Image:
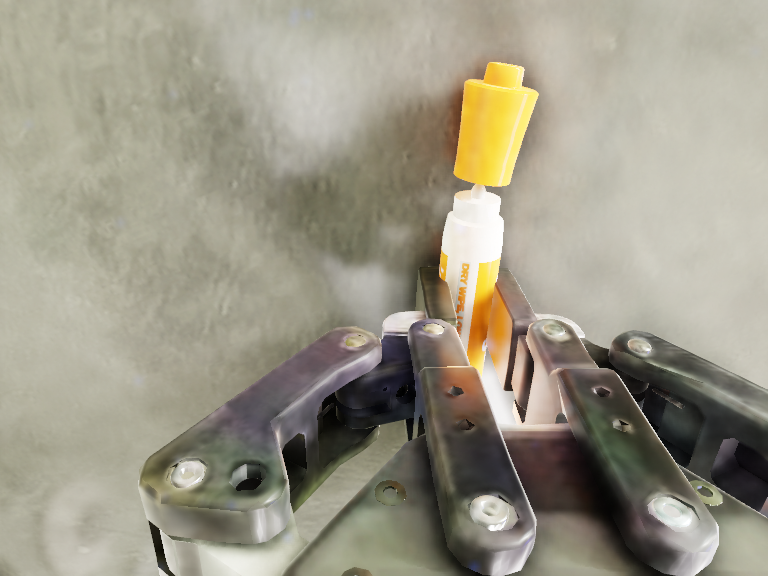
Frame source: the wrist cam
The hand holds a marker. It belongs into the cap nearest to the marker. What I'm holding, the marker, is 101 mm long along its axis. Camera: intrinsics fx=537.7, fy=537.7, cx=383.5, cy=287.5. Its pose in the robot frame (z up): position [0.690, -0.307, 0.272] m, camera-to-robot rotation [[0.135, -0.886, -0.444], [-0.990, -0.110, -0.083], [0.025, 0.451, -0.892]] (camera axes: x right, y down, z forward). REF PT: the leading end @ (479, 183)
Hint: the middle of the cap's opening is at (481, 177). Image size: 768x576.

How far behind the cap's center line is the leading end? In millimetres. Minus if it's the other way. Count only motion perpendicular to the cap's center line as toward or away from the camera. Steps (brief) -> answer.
Leading end at (479, 183), cap at (481, 177)
Gap along the axis ≈ 1.6 mm
Pushed straight in, it lands at (480, 177)
Its miss has a component of 0.3 px toward the viewer
Scale that way ≈ 0.88 px/mm
Offset = 0.3 / 0.88 = 0.3 mm
So: -0.3
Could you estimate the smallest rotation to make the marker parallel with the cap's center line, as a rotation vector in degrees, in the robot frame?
[0, 1, -5]
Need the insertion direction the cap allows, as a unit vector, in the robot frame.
[1.00, 0.00, 0.00]
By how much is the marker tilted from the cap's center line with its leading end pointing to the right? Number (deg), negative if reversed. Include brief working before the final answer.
Leading end at (479, 183)
30 mm back along its center line: (466, 281)
If it were straight, that would be at (457, 281)
The difference has a component of 8.9 px to the right
At about 3.38 px/mm, that's 8.9 / 3.38 = 2.6 mm
Its back end leans asin(2.6 / 30) = 5° that way, so its leading end points to the left
So: -5
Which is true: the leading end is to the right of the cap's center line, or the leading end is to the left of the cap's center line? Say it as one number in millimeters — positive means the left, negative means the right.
0.2
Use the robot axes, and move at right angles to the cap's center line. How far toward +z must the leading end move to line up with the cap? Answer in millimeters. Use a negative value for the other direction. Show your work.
Move to the right ≈ 0.2 mm, along [0.00, -0.97, 0.24]
Move away from the viewer ≈ 0.4 mm, along [0.00, -0.24, -0.97]
z: 0.2 × 0.24 + 0.4 × -0.97 = -0.3 mm
So: -0.3
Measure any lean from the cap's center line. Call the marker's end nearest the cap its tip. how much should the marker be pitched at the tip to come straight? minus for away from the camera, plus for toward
-2°
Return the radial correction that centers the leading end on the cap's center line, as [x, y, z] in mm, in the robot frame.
[0.0, -0.3, -0.3]
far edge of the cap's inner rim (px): (482, 171)
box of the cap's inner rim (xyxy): [456, 170, 506, 185]
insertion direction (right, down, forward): [0.14, -0.88, -0.45]
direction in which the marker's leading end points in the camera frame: [0.04, -0.88, -0.47]
